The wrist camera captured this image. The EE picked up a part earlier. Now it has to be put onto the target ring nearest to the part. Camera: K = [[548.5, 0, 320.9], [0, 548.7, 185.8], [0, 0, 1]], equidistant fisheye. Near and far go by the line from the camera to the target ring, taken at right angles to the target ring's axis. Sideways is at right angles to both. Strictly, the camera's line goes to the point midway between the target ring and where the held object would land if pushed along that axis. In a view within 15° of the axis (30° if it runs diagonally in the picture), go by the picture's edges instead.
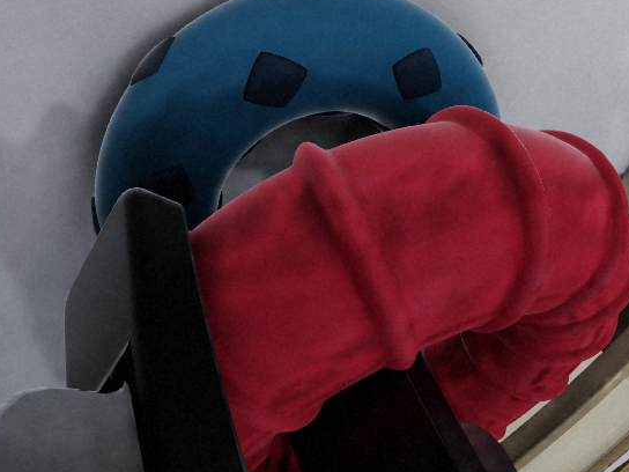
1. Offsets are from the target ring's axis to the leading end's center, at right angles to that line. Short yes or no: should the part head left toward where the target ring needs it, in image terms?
No

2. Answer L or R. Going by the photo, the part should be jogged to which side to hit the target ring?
R

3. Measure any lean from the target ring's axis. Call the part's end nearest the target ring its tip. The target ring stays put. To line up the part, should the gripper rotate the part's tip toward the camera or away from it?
Rotate the tip 12° away from the camera.

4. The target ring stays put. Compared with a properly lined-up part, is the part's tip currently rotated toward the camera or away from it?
The tip is rotated 12° toward the camera.
